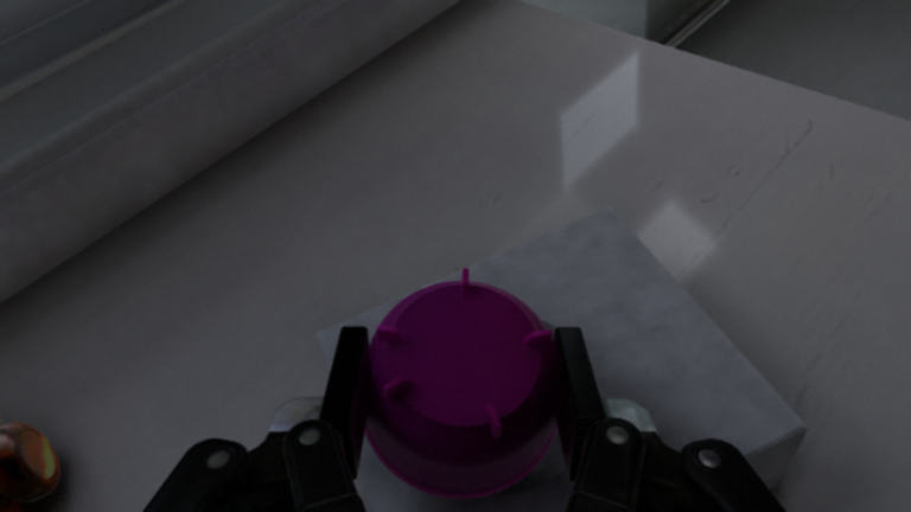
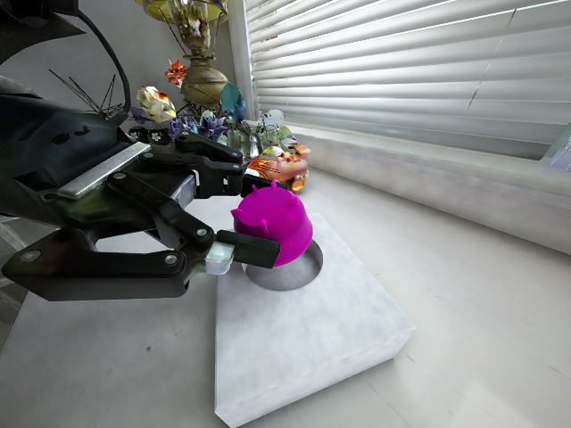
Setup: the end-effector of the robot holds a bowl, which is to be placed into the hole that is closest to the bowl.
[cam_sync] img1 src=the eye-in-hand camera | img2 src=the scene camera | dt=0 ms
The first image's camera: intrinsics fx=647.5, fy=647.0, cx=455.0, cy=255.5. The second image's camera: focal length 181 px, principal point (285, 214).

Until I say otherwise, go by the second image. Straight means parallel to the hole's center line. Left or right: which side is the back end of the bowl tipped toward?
Left
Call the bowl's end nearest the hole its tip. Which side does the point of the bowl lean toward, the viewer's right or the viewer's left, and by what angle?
The viewer's right, 11°
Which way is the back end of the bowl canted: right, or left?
It's canted left.
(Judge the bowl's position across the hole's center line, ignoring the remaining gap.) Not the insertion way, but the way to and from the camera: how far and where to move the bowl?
10.5 mm closer to the camera
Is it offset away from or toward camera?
Away
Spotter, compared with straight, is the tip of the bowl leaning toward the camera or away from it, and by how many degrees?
Away from the camera, 10°
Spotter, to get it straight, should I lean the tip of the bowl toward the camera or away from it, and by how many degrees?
Toward the camera, 10°
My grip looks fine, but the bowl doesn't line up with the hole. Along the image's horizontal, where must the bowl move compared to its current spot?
To the right of it.
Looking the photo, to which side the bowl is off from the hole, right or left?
Left
